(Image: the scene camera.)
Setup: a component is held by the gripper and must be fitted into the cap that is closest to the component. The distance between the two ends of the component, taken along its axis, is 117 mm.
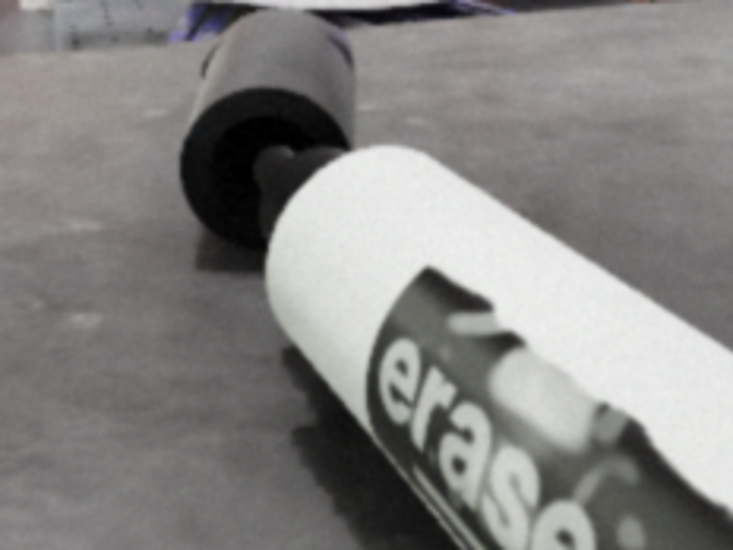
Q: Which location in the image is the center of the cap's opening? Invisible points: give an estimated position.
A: [266, 170]
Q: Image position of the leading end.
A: [266, 160]
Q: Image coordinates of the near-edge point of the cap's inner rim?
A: [275, 116]
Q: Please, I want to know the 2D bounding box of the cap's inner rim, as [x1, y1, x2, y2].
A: [209, 116, 322, 223]
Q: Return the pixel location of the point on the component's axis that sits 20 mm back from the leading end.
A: [366, 249]
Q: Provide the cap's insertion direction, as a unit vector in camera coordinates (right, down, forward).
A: [0.05, -0.21, 0.98]
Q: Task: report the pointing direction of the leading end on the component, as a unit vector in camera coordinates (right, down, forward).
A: [-0.37, -0.19, 0.91]
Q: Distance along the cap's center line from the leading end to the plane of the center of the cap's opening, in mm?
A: 3 mm
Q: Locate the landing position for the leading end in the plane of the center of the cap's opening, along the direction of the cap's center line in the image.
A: [268, 149]
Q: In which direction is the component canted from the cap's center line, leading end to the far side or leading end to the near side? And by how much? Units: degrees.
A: 5 degrees to the far side
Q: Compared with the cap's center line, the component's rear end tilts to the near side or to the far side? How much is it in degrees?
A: 5 degrees to the near side
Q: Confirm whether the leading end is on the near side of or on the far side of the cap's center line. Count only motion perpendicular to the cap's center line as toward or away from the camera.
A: Near side
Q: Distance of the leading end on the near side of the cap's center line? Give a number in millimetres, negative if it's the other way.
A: +2
